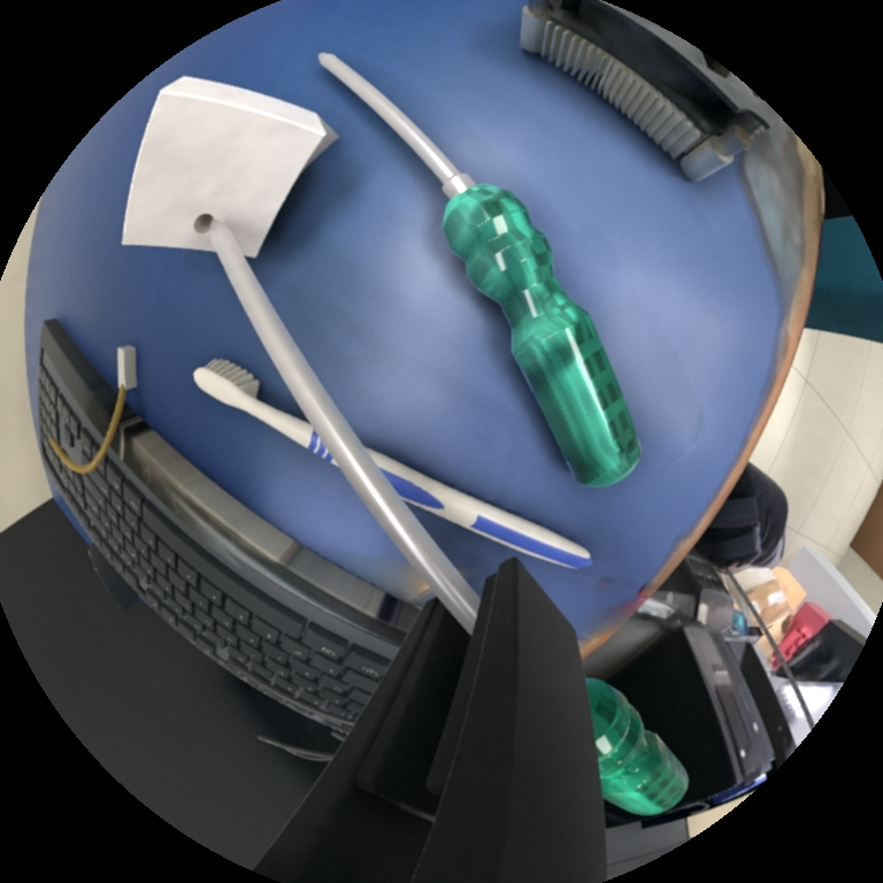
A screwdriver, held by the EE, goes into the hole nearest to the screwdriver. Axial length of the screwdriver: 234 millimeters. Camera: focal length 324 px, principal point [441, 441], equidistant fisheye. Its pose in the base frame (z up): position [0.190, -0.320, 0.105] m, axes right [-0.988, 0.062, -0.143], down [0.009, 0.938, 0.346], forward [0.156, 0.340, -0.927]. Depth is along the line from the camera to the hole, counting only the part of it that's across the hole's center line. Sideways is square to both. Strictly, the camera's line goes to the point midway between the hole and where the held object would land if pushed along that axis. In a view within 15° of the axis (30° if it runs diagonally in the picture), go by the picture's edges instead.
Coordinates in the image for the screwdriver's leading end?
[213, 221]

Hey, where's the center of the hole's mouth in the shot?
[204, 223]

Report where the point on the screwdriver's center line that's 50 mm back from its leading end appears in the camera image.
[273, 326]

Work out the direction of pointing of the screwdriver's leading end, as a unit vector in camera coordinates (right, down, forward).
[-0.61, -0.79, 0.06]

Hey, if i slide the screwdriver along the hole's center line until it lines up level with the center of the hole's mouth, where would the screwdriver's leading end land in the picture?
[214, 219]

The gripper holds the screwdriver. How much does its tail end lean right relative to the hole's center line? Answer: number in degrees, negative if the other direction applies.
17.5

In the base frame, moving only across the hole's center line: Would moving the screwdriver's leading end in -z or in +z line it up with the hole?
+z

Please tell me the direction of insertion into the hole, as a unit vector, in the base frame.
[0.39, -0.80, -0.46]

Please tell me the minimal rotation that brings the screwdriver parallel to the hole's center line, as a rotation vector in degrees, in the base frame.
[9, 11, -11]

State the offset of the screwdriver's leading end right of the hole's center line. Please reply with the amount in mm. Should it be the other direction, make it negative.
3

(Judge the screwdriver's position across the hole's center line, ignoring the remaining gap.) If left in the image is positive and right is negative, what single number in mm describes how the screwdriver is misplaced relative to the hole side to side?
-3 mm

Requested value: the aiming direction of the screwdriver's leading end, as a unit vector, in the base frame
[0.61, -0.76, -0.24]
